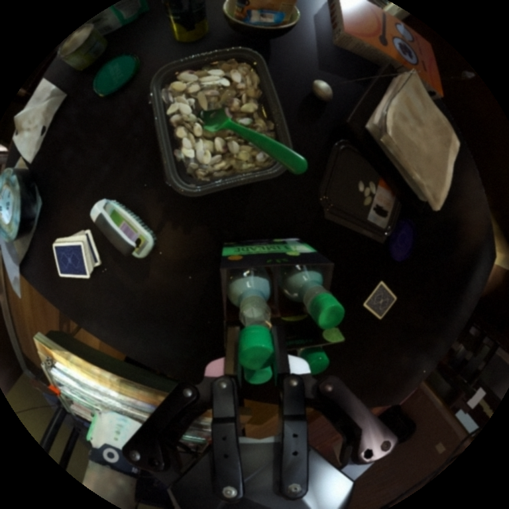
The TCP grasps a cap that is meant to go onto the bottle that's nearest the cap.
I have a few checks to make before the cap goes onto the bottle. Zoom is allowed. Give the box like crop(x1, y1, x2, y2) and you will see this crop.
crop(210, 310, 310, 410)
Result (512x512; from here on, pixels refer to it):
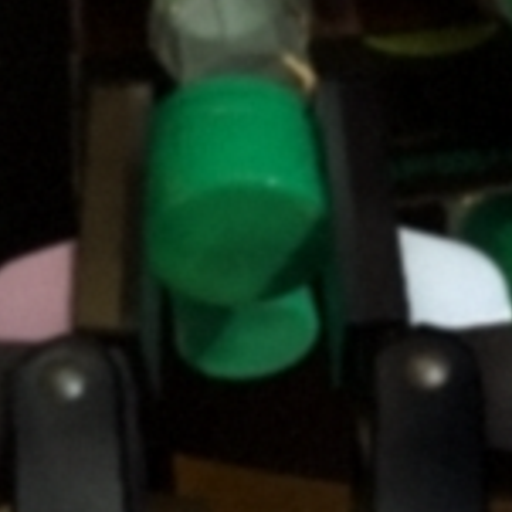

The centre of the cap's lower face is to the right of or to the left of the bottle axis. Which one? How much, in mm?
Left, 3.6 mm

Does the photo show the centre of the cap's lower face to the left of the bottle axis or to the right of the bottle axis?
Left

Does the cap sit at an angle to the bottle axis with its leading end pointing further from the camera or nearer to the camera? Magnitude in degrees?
0 degrees

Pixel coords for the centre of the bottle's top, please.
x=247, y=98

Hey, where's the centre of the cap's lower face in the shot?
x=231, y=144

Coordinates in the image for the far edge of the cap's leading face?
x=244, y=205

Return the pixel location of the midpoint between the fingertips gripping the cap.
x=232, y=121

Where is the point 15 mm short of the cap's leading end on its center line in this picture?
x=236, y=222

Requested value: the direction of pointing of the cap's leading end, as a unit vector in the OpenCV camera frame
[-0.04, -0.30, 0.95]

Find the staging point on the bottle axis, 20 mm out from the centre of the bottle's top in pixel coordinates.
x=269, y=190

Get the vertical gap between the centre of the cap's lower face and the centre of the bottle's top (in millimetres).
10.4 mm

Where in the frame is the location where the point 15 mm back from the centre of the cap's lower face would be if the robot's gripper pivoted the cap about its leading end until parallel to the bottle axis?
x=246, y=220

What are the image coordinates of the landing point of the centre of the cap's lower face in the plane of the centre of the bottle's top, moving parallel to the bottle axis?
x=222, y=98
